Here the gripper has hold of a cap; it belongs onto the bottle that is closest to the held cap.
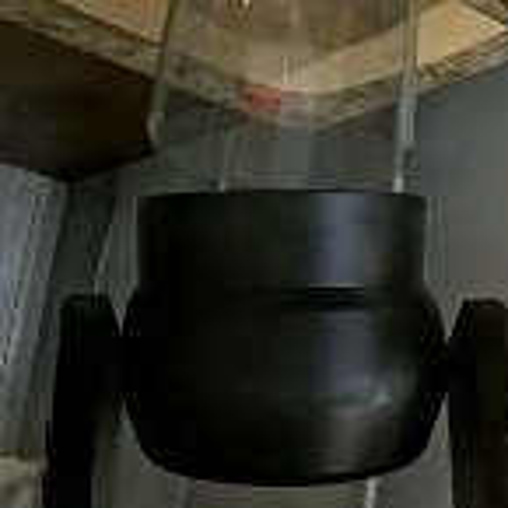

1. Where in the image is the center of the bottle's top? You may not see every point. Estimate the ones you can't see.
[276, 156]
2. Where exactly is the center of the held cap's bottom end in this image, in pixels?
[282, 203]
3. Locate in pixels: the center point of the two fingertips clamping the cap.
[284, 310]
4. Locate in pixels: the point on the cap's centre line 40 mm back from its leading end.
[283, 445]
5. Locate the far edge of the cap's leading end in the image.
[277, 213]
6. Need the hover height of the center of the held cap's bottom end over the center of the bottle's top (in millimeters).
8 mm
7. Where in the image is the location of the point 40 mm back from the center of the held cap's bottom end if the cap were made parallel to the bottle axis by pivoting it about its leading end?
[252, 448]
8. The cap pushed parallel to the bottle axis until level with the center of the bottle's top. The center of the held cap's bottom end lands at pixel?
[287, 159]
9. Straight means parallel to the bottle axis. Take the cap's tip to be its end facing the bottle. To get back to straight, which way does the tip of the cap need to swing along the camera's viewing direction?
Away from the camera
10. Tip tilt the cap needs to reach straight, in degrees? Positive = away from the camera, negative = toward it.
+11°
